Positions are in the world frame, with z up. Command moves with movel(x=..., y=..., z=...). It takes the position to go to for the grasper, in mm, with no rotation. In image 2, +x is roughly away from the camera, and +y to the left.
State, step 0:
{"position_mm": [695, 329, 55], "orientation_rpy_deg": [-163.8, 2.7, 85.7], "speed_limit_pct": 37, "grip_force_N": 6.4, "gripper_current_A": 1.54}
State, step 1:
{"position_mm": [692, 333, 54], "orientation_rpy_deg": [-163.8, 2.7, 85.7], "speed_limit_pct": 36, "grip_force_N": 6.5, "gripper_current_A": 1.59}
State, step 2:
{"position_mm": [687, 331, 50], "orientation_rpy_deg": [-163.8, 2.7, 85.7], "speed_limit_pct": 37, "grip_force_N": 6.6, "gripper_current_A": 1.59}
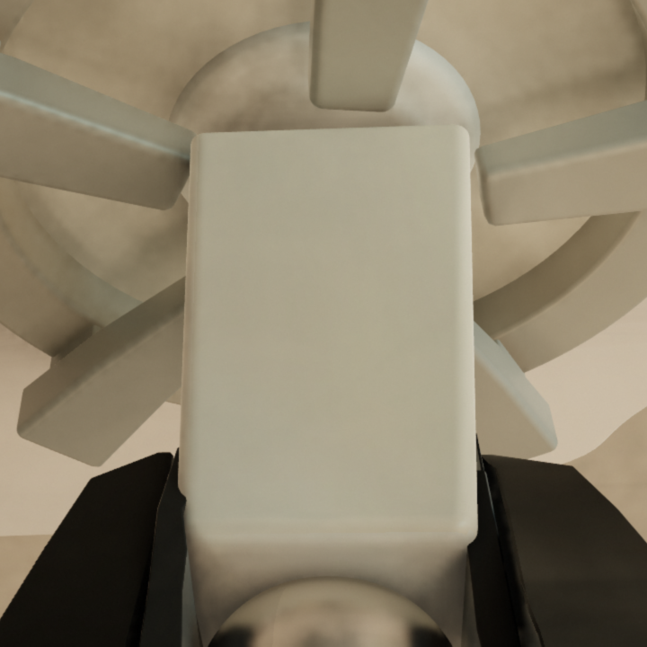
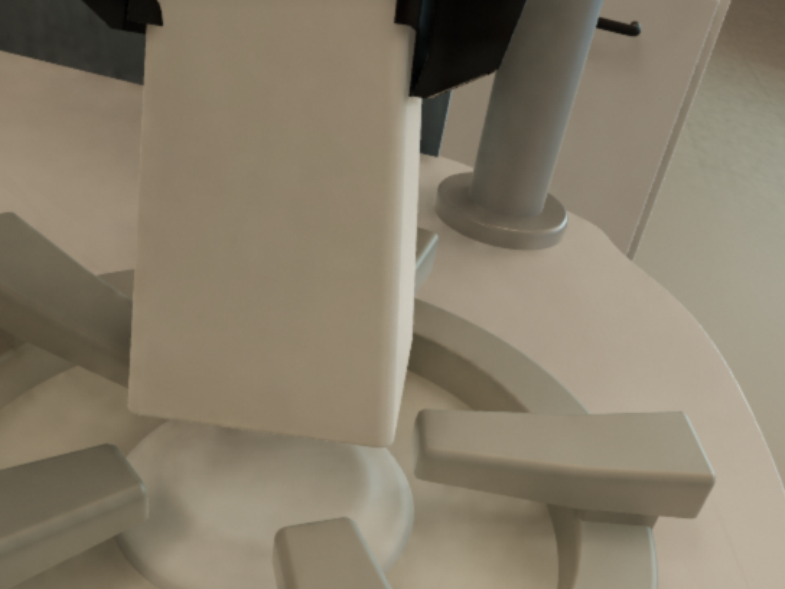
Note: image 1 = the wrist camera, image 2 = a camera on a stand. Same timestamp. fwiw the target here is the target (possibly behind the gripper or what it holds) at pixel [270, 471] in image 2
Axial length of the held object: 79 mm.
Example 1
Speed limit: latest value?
37%
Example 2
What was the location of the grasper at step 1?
[692, 333, 54]
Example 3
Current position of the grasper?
[687, 331, 50]
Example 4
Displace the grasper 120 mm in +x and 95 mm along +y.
movel(x=807, y=426, z=50)
